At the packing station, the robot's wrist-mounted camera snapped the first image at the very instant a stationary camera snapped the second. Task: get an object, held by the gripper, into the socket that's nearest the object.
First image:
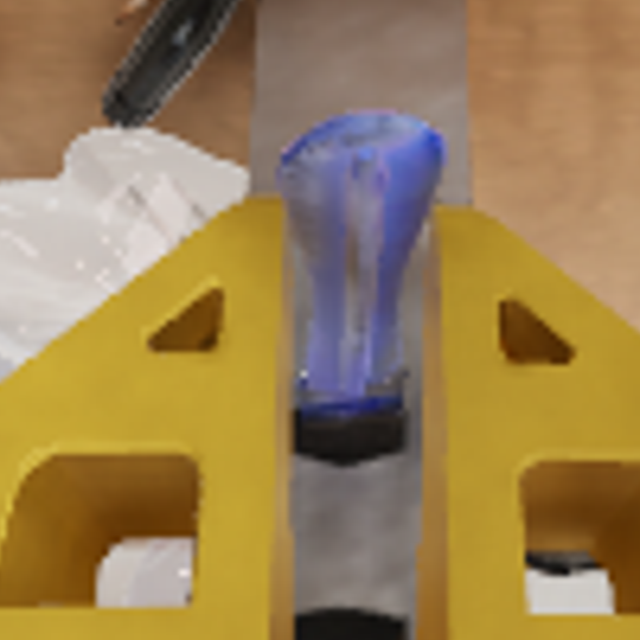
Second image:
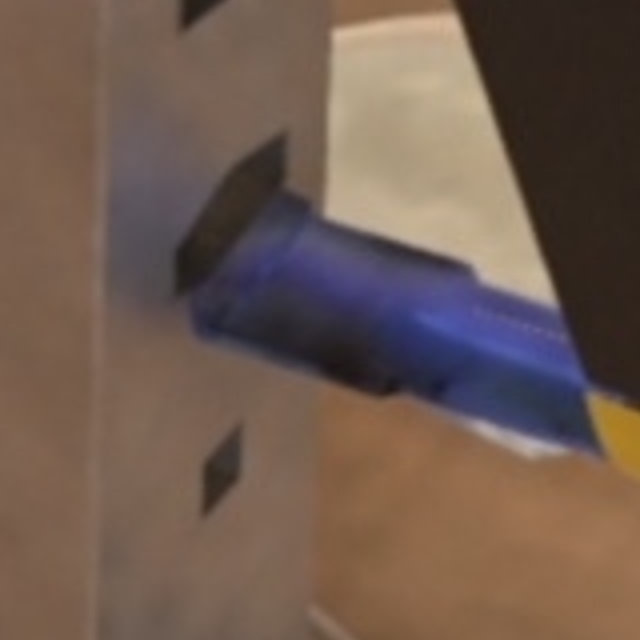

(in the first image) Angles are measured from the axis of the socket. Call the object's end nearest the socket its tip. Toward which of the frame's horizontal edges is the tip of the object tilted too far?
Toward the top edge
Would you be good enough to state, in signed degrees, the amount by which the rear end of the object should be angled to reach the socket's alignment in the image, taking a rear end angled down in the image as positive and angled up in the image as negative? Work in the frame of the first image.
-3°
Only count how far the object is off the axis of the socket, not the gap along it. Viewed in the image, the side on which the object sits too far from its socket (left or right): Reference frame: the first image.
Right
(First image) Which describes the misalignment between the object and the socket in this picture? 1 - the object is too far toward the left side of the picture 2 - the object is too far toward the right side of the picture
2
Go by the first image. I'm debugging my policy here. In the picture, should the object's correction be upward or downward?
Downward
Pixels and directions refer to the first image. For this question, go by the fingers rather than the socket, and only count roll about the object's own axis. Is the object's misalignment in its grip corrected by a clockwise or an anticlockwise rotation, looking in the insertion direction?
Clockwise
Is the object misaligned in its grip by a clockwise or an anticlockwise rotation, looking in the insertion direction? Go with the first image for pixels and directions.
Anticlockwise
